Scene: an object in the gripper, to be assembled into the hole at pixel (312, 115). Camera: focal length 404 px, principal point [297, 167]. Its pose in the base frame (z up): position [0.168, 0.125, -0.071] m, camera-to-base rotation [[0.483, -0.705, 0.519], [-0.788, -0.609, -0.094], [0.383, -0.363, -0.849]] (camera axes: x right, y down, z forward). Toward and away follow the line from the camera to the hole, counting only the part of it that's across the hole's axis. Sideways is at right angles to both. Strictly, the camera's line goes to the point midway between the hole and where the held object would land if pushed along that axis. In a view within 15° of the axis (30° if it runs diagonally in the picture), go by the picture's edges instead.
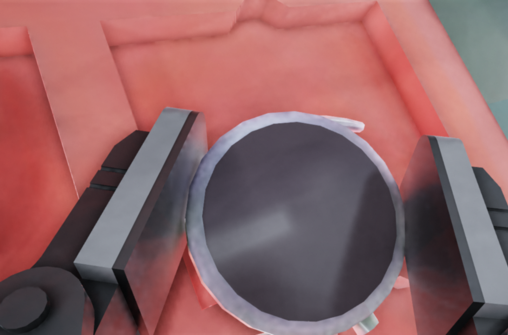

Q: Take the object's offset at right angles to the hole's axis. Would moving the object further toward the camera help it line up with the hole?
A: No
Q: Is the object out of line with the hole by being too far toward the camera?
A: Yes
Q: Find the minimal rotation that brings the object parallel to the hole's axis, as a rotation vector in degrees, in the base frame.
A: [4, 6, 0]
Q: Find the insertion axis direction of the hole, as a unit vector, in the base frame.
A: [0.00, 0.00, -1.00]
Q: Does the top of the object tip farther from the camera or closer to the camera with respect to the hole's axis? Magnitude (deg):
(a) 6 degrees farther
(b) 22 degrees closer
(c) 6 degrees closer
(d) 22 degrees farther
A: c
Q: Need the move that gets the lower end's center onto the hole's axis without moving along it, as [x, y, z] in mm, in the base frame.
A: [33.9, 10.2, 0.0]
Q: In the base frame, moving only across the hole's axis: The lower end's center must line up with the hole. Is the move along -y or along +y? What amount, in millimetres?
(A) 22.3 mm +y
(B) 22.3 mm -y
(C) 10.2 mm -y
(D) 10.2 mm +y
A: D
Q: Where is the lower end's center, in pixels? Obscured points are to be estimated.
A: [291, 224]
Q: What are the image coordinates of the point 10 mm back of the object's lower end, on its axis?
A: [305, 214]
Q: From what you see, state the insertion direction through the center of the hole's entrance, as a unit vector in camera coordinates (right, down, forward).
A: [-0.38, 0.36, 0.85]
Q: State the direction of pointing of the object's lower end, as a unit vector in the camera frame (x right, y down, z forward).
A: [-0.28, 0.33, 0.90]
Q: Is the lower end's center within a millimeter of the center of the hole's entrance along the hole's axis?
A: no
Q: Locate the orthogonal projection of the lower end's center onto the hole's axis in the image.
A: [324, 101]
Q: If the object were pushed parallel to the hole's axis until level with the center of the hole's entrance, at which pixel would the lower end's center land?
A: [279, 232]
